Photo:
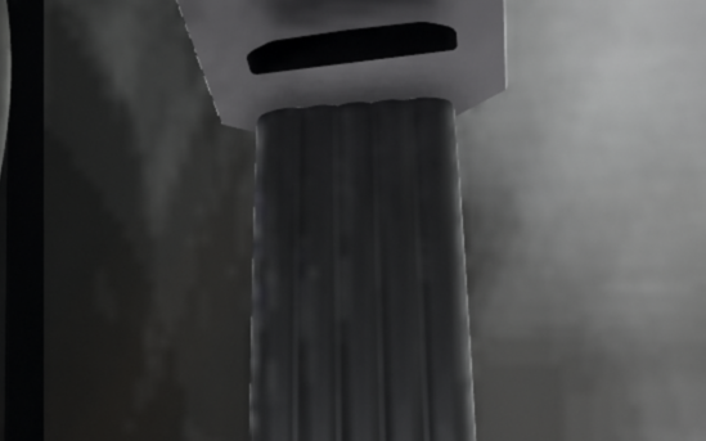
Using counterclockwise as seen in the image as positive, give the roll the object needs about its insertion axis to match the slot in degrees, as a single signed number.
2

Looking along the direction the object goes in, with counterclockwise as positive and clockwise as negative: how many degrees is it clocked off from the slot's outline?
-2°

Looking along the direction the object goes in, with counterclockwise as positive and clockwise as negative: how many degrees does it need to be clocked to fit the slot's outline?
2°

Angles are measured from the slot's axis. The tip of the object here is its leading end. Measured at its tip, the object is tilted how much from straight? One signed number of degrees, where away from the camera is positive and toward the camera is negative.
-6°

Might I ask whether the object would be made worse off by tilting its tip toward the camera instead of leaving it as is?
Yes

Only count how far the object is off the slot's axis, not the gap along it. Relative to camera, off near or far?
Far

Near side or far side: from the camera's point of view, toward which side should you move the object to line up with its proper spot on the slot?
Near side
